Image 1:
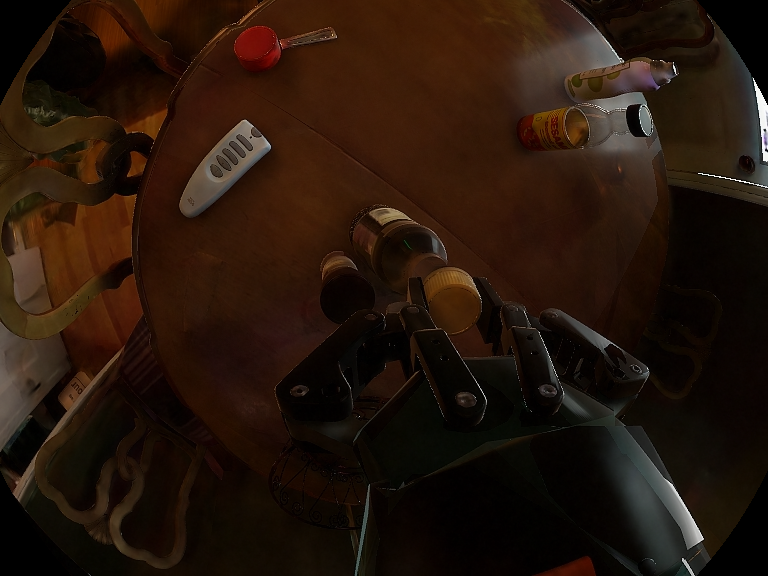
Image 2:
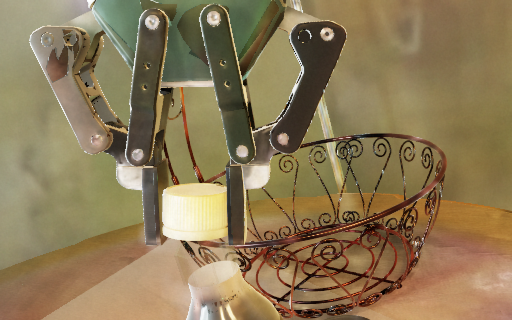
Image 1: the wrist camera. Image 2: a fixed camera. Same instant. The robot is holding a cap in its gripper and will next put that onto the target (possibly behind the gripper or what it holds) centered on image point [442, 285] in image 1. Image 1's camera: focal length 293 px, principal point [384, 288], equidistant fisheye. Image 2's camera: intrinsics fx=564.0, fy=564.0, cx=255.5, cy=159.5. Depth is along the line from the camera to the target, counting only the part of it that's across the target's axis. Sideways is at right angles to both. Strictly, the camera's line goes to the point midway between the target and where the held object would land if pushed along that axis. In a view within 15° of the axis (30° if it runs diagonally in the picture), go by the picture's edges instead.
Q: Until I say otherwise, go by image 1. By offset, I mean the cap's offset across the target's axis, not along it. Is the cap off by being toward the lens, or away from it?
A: Away from the lens, 3.0 mm.
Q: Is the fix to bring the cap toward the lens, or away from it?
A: Toward the lens, 3.0 mm.
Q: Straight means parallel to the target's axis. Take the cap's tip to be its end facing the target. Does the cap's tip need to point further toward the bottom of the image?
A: Yes
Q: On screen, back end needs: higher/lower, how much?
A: Higher, 16°
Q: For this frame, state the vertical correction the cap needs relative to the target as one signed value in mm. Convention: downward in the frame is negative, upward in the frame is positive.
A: +2.0 mm
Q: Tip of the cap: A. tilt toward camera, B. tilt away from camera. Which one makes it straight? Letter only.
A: A
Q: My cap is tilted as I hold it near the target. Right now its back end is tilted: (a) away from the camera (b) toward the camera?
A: b
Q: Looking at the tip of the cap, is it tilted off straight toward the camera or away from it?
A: Away
